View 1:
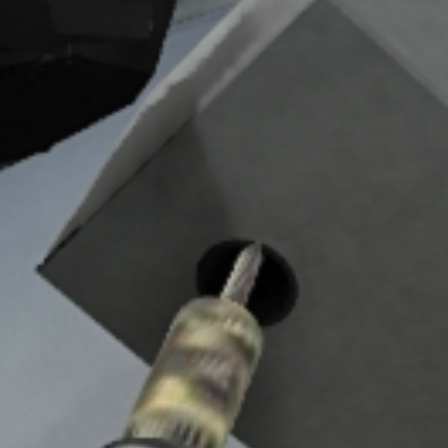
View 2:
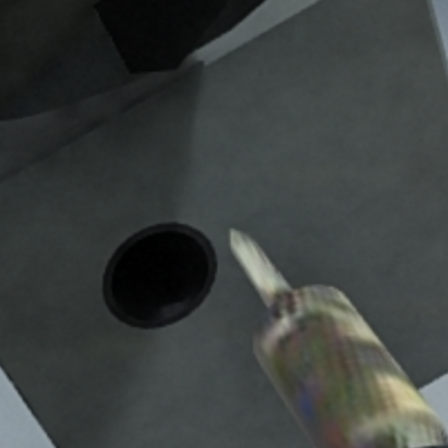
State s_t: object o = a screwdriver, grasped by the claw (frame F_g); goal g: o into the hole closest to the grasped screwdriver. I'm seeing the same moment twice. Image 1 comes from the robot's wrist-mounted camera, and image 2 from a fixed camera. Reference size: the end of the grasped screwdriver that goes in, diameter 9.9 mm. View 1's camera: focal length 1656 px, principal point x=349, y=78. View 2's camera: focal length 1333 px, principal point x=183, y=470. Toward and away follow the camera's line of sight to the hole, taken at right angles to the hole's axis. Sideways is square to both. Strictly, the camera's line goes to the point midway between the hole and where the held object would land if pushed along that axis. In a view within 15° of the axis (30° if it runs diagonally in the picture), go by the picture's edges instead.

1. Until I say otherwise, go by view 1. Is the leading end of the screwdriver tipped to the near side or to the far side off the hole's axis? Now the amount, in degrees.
1° to the near side
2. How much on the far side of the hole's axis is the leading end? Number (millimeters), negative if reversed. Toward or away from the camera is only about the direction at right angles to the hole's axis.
-9.3
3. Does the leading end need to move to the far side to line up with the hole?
yes
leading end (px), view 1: x=258, y=241
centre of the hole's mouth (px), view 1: x=246, y=284
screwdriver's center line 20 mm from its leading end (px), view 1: x=215, y=341
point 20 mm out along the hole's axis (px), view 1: x=204, y=381
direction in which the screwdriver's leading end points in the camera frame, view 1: [0.18, -0.46, 0.87]
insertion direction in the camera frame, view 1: [0.18, -0.43, 0.88]
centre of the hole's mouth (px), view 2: x=160, y=277
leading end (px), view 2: x=230, y=227
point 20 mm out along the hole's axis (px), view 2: x=229, y=383
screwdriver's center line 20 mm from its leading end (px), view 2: x=308, y=337
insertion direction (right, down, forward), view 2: [-0.35, -0.61, 0.71]
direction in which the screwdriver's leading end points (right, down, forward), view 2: [-0.33, -0.63, 0.70]
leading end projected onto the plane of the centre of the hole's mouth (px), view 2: x=216, y=209
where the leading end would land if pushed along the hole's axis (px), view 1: x=265, y=224
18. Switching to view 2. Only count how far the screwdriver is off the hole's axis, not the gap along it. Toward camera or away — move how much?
2.8 mm away from the camera.
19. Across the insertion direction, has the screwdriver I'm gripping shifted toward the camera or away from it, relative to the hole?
It has shifted toward the camera.
